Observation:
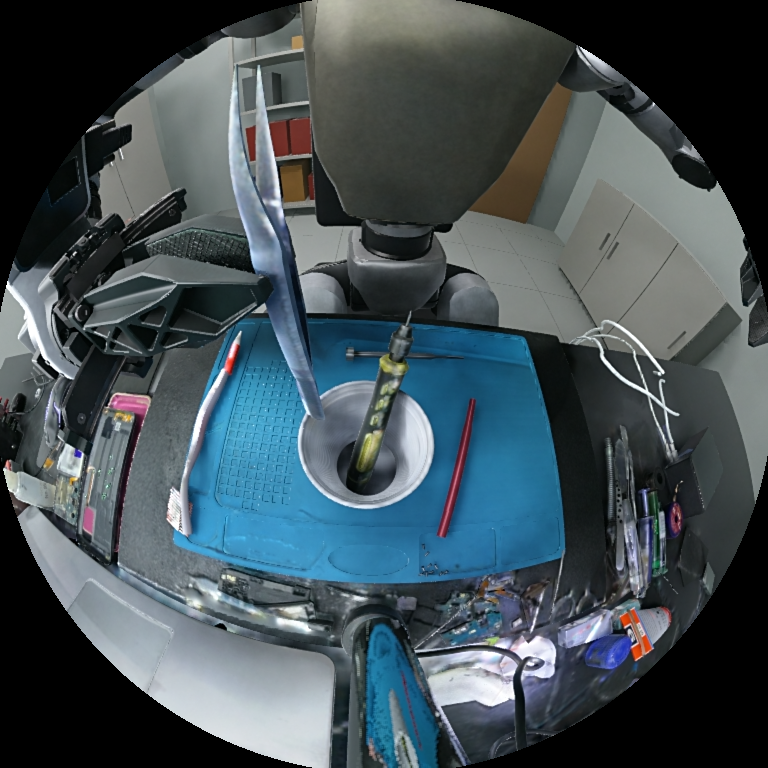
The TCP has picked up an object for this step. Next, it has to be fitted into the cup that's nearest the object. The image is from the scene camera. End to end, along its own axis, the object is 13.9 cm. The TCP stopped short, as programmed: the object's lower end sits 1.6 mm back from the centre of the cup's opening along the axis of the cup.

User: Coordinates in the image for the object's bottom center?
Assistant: [317, 418]
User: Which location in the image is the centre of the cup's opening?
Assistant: [366, 438]
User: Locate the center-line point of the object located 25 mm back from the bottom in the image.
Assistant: [310, 396]
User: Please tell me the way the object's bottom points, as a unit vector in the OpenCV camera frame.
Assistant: [-0.09, 0.50, 0.86]
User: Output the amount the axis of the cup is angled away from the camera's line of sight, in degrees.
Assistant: 18.6 degrees
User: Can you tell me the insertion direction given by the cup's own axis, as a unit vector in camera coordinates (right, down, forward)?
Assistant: [-0.07, 0.50, 0.86]
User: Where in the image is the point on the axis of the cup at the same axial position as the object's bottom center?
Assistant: [366, 437]
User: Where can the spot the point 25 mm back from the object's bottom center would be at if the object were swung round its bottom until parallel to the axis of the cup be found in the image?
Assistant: [309, 396]
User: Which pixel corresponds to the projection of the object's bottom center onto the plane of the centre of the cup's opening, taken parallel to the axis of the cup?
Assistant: [318, 419]
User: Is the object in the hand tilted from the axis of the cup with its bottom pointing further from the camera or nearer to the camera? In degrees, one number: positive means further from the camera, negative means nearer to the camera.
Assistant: 0.7
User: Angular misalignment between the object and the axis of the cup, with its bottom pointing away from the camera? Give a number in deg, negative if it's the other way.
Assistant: 0.7
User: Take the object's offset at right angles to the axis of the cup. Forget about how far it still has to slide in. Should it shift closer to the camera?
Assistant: Yes
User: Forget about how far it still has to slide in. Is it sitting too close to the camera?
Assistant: No
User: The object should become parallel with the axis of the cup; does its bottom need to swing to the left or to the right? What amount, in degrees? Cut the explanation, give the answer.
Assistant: right, 0.8 degrees
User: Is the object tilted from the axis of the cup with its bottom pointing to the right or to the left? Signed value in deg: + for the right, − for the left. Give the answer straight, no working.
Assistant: -0.8
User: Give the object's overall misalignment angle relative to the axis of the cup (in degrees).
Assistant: 1.0 degrees
